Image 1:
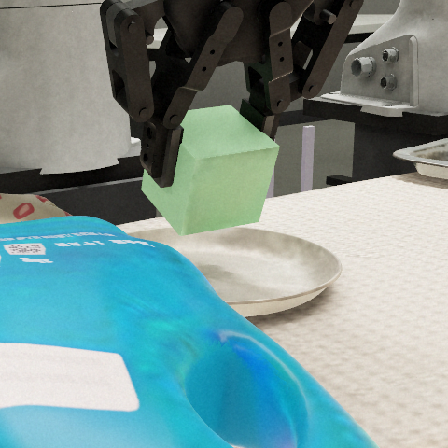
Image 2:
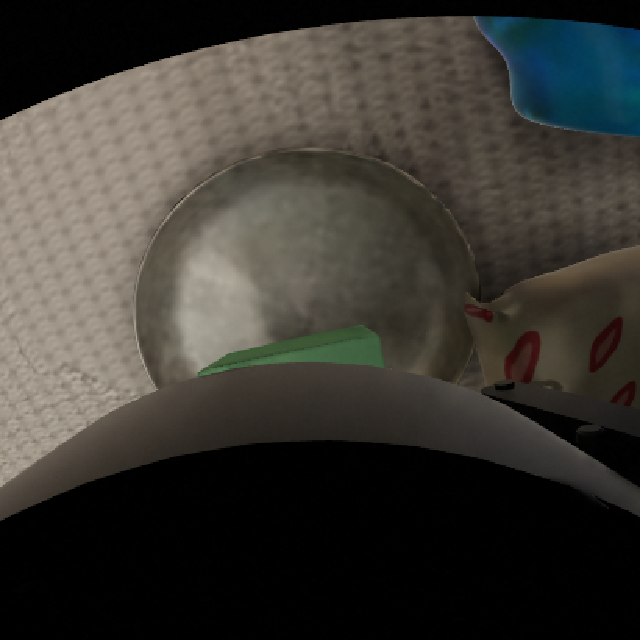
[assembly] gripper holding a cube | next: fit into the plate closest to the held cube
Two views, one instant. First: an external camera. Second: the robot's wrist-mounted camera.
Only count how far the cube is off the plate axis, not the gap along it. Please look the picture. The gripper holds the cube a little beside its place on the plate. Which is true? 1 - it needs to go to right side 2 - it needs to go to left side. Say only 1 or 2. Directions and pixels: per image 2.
1
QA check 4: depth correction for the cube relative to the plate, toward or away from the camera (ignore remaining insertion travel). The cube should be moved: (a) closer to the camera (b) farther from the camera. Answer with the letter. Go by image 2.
a
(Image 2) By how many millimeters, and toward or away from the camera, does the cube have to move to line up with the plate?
18.8 mm toward the camera.
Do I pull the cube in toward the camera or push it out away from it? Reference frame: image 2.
Pull it in toward the camera, 18.8 mm.
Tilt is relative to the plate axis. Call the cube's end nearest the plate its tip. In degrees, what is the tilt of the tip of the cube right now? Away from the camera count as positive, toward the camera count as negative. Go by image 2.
+20°
